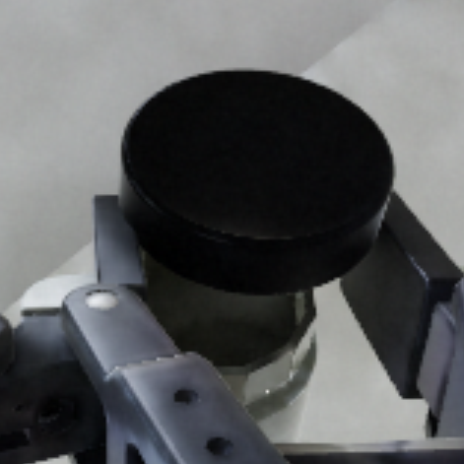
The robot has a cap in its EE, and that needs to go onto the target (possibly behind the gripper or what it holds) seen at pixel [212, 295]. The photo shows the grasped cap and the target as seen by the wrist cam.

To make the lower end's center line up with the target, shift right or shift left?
left
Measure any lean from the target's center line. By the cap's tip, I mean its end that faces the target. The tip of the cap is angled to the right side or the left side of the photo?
It is angled to the left side.
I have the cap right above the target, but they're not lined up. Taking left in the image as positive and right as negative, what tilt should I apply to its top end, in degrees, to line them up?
3.0°
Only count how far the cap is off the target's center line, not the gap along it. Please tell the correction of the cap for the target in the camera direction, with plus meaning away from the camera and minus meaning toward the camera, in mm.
-4 mm
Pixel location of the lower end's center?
[247, 200]
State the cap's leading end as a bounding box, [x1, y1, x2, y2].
[119, 119, 379, 297]
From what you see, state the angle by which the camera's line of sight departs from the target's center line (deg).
41.7
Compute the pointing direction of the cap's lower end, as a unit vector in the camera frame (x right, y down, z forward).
[0.02, 0.64, 0.77]
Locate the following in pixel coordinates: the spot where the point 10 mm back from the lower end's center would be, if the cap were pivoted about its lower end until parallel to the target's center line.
[252, 155]
